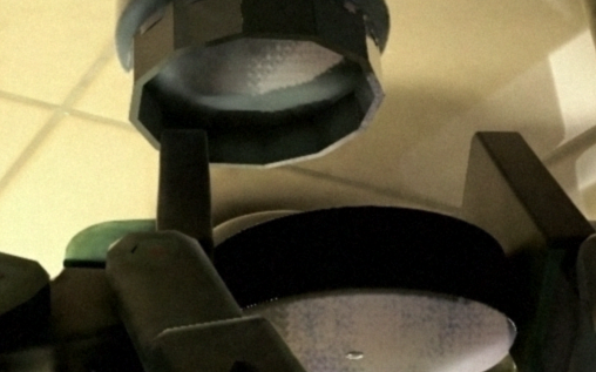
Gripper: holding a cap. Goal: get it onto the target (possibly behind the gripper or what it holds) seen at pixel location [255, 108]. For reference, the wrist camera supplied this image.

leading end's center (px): (348, 274)
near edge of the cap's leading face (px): (348, 204)
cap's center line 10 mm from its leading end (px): (353, 338)
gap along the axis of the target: 23.7 mm
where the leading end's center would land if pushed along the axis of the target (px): (334, 135)
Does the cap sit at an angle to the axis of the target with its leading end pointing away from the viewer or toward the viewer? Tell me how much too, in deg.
away, 0.8°
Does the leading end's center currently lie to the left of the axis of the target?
no
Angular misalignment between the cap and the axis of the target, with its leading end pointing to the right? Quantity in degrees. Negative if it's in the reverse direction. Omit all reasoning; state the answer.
1.3
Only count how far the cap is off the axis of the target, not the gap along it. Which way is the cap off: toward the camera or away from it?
Away from the camera, 10.1 mm.
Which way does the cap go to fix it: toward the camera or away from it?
Toward the camera, 10.1 mm.
